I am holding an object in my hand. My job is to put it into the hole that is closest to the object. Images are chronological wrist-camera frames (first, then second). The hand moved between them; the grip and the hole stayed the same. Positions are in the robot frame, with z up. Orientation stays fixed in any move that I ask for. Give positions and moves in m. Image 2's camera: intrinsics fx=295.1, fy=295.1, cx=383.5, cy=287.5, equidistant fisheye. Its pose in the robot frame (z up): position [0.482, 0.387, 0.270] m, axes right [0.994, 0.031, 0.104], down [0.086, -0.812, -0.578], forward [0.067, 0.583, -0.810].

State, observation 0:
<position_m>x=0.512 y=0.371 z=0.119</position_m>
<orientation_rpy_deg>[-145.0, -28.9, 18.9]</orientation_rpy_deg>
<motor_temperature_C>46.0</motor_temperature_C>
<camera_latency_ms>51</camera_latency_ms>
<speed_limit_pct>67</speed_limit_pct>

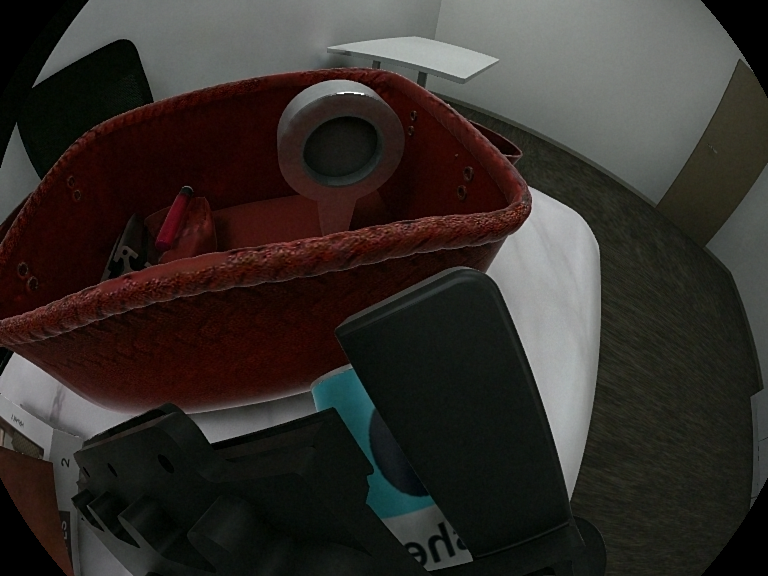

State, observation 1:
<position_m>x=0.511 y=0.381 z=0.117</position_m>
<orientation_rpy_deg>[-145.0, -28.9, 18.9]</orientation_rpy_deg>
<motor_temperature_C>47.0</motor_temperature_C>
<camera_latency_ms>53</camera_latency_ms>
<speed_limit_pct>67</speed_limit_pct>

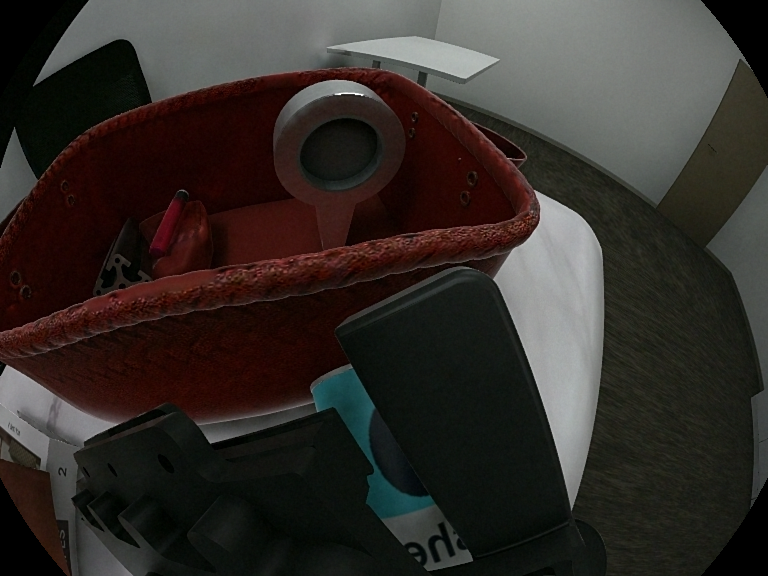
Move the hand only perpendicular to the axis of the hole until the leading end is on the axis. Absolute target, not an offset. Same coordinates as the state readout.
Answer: x=0.529 y=0.387 z=0.143

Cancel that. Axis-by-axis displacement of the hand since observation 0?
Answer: x=-0.001 y=0.010 z=-0.002
